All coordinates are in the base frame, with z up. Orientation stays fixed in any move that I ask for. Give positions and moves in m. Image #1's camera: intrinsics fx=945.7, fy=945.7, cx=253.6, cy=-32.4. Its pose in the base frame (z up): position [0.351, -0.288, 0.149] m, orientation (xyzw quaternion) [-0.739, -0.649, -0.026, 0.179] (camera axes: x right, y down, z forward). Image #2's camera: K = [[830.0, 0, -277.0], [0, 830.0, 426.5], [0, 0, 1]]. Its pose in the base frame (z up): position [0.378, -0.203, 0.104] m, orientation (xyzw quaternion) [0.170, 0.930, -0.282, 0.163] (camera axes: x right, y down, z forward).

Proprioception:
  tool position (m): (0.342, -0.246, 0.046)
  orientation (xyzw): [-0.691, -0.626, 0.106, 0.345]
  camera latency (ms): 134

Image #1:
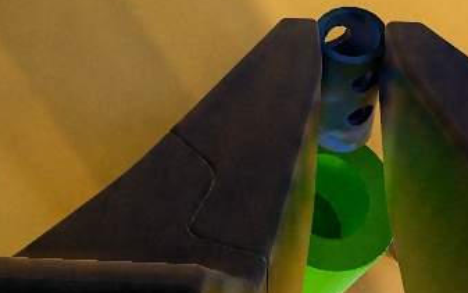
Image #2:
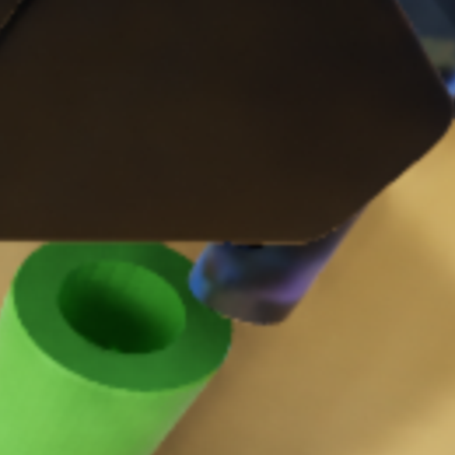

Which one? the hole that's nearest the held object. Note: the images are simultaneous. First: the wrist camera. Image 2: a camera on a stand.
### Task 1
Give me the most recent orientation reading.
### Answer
[-0.691, -0.626, 0.106, 0.345]

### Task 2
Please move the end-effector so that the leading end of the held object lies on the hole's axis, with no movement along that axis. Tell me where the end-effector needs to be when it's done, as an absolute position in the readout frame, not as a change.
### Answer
(0.349, -0.249, 0.049)

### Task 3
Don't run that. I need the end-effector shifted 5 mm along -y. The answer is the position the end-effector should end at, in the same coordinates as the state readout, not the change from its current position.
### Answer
(0.342, -0.251, 0.046)
